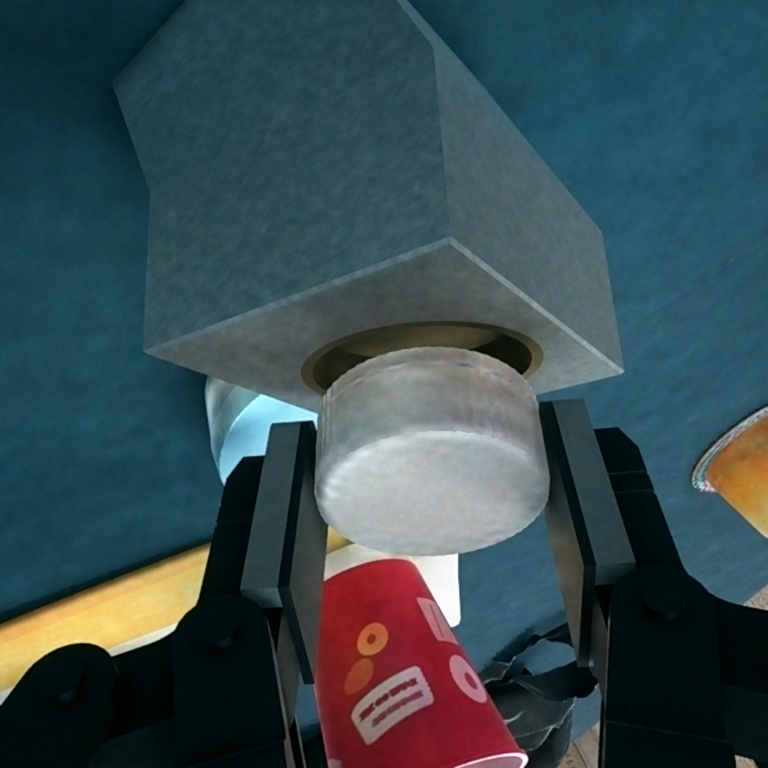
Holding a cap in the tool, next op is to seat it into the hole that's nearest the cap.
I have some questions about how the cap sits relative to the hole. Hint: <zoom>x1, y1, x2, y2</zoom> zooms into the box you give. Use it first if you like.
<zoom>220, 180, 650, 610</zoom>
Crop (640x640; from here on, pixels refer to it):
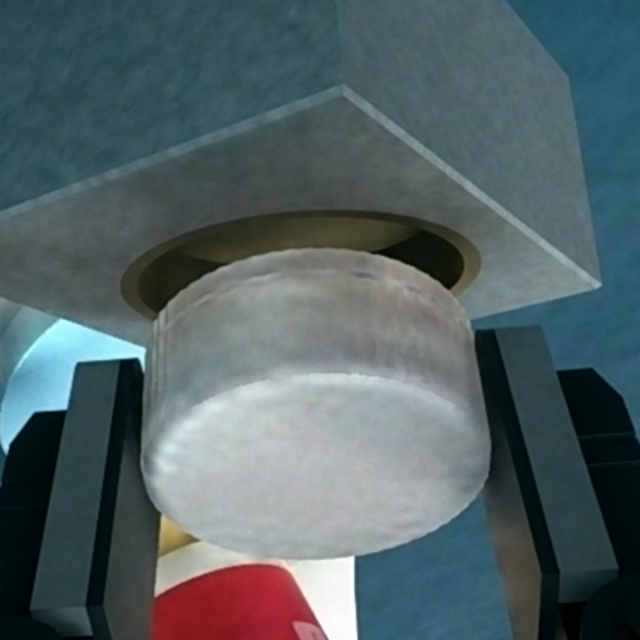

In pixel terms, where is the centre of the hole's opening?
(300, 283)

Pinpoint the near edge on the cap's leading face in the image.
(300, 246)

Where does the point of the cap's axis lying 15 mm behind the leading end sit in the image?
(315, 464)

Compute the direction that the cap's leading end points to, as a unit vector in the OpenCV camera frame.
[-0.02, -0.77, 0.64]

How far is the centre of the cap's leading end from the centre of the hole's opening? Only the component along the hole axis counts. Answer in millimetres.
10.2 mm

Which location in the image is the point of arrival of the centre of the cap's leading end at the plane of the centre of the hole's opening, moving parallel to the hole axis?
(302, 276)

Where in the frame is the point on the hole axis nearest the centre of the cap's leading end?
(306, 362)

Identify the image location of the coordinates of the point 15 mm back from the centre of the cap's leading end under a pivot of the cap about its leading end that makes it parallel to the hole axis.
(318, 482)

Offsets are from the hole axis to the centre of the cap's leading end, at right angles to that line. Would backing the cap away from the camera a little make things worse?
No

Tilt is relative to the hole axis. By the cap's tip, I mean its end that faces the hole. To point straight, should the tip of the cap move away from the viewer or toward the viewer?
toward

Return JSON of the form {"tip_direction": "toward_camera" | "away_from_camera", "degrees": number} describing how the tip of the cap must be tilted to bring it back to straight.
{"tip_direction": "toward_camera", "degrees": 20.5}
